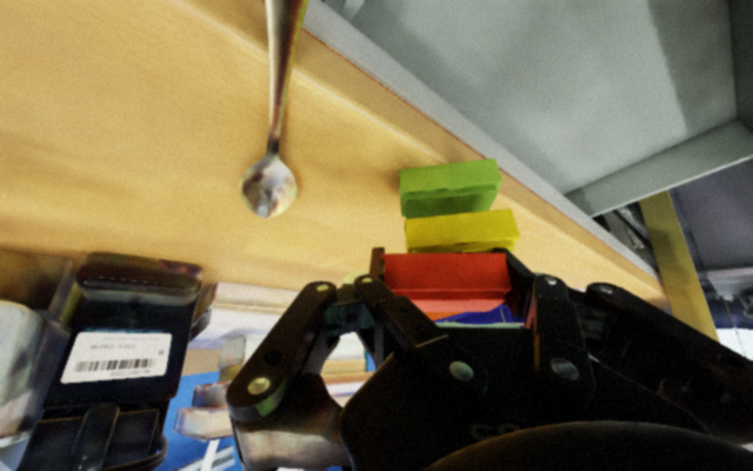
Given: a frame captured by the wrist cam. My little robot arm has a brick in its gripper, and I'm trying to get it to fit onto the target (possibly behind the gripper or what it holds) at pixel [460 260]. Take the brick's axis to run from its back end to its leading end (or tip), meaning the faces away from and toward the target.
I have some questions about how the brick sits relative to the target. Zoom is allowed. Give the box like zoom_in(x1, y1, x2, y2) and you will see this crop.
zoom_in(260, 110, 530, 380)
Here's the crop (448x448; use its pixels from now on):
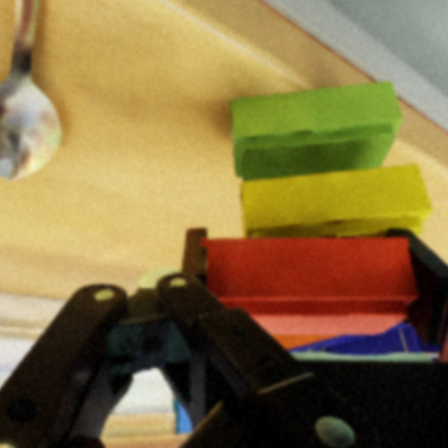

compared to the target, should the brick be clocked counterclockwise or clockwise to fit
counterclockwise

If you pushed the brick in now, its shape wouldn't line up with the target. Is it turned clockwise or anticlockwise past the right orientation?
It's turned clockwise past it.

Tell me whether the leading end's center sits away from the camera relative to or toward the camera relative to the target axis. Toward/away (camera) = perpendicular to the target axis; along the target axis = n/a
toward

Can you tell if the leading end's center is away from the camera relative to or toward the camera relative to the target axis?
toward

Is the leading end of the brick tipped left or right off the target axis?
right

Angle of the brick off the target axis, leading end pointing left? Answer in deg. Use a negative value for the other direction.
-3

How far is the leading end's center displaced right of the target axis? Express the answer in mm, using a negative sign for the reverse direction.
-13.5

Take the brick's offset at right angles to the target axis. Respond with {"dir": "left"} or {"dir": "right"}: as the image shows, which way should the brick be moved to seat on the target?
{"dir": "right"}

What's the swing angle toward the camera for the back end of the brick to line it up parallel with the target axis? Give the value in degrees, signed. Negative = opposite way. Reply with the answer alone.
-1
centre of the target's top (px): (333,249)
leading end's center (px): (295,255)
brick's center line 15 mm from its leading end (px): (299,298)
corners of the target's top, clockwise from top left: (254,243), (428,227), (404,254), (253,268)
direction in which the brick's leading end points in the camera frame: [0.00, -0.89, 0.45]

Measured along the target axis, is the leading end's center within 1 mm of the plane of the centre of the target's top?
no
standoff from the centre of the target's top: 5.9 mm
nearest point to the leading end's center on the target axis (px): (336,264)
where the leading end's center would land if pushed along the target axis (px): (292,239)
